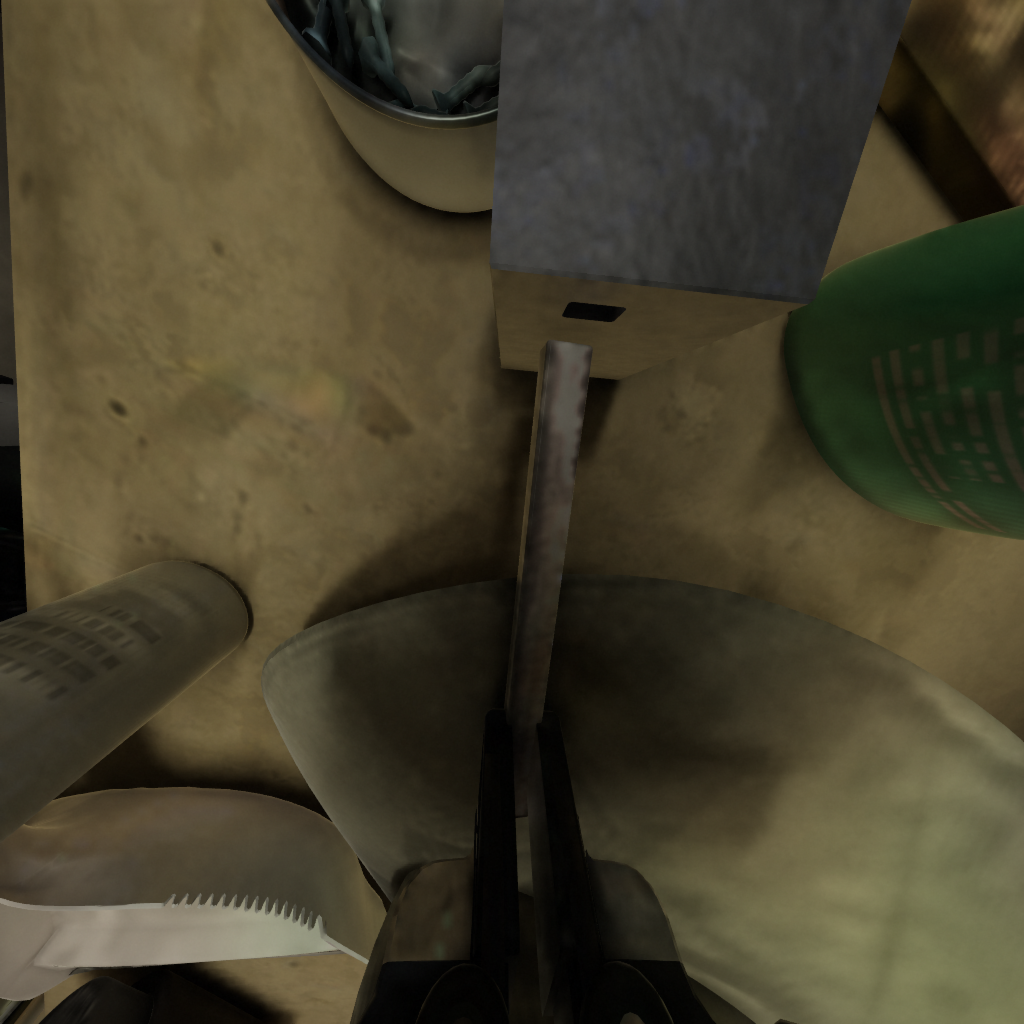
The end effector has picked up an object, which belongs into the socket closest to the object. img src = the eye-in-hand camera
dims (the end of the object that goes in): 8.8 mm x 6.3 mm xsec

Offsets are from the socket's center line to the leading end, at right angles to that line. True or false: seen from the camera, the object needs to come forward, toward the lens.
True

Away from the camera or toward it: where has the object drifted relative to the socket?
Away from it

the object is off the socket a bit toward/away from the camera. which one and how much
away, 1.5 mm

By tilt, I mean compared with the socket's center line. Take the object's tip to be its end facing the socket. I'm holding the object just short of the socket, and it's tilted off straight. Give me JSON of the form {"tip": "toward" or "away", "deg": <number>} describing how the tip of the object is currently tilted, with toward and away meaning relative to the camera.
{"tip": "away", "deg": 3.2}

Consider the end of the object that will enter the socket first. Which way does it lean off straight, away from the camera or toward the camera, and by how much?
Away from the camera, 3.2°

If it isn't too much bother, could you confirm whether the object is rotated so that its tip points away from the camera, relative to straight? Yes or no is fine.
Yes

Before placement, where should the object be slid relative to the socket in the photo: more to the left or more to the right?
It should be slid more to the right.

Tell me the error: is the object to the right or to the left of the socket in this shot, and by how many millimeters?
To the left, 3.9 millimeters

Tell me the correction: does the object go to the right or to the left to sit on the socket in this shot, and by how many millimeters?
To the right, 3.9 millimeters
